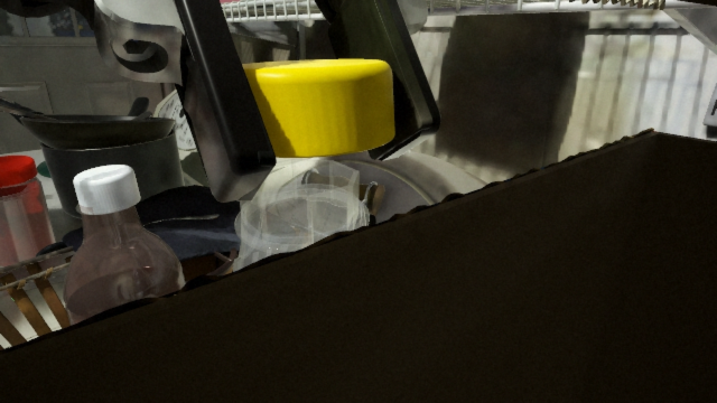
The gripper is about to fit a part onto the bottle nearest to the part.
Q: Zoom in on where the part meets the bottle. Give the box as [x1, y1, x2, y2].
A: [180, 10, 450, 280]
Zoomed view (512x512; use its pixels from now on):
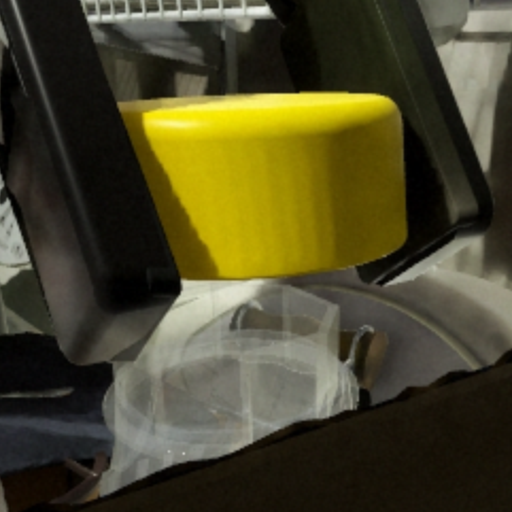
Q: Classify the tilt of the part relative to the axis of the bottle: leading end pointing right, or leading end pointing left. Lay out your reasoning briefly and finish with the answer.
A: Leading end at (251, 243)
10 mm back along its center line: (244, 155)
If it were straight, that would be at (248, 155)
The difference has a component of 3.5 px left
At about 8.99 px/mm, that's 3.5 / 8.99 = 0.4 mm
Its rear end leans asin(0.4 / 10) = 2° that way, so its leading end points right
Answer: Right
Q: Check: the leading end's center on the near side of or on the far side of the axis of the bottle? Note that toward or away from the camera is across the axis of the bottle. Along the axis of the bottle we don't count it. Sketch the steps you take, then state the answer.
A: Leading end at (251, 243), bottle at (227, 313)
Gap along the axis ≈ 11.8 mm
Pushed straight on, it lands at (255, 337)
Its miss has a component of 25.1 px to the near side
Scale that way ≈ 2.68 px/mm
Offset = 25.1 / 2.68 = 9.4 mm
Answer: Near side
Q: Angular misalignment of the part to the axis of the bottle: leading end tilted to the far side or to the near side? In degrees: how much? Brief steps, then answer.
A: If it were straight, the part would be seen about 76° from end-on
It's seen about 78° from end-on
Its rear end leans 78 - 76 = 2° to the far side, so its leading end points to the near side
Answer: 2° to the near side
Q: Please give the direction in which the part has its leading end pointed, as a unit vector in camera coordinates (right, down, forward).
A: [0.04, 0.93, 0.35]
